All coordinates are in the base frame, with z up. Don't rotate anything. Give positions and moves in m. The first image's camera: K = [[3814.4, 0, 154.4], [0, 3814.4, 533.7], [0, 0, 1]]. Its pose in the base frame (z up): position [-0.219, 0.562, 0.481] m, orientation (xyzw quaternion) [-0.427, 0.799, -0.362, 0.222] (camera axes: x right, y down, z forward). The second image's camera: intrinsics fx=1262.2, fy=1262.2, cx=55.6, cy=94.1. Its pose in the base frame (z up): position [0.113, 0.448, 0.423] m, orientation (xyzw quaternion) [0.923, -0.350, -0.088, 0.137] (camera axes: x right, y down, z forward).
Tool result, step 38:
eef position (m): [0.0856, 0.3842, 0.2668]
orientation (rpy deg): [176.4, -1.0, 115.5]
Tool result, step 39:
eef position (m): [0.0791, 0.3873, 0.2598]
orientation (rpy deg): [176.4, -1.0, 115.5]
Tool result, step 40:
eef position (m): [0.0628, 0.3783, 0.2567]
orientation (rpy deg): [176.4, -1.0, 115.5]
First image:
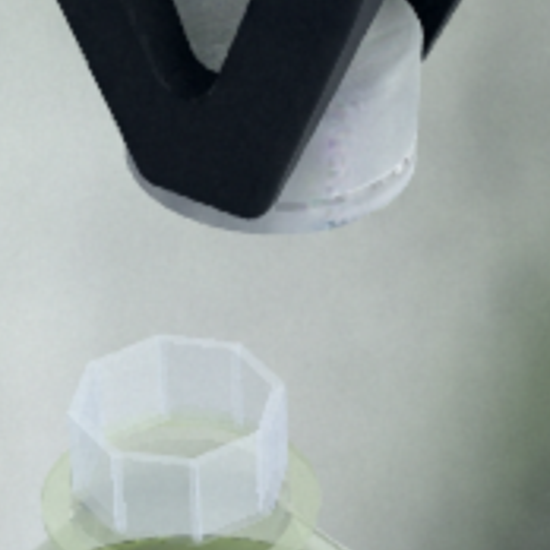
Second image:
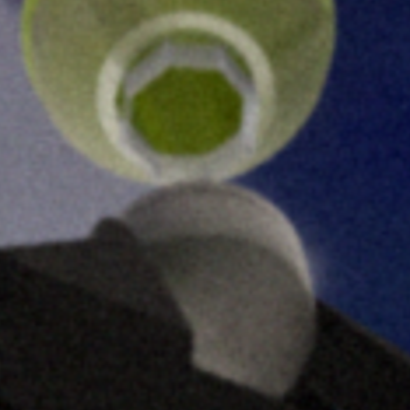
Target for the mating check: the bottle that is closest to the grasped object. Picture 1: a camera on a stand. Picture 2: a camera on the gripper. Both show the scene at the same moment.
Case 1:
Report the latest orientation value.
[176.4, -1.0, 115.5]
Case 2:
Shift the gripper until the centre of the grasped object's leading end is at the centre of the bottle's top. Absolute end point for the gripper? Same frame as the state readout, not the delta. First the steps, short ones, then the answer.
Now at [0.0628, 0.3783, 0.2567]
Move by [0.0070, 0.0091, -0.0337]
x: 0.0628 + 0.0070 = 0.0698
y: 0.3783 + 0.0091 = 0.3874
z: 0.2567 - 0.0337 = 0.2230
Answer: [0.0698, 0.3874, 0.2230]
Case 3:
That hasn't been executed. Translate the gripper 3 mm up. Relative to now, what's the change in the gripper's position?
[0.0000, 0.0000, 0.0030]
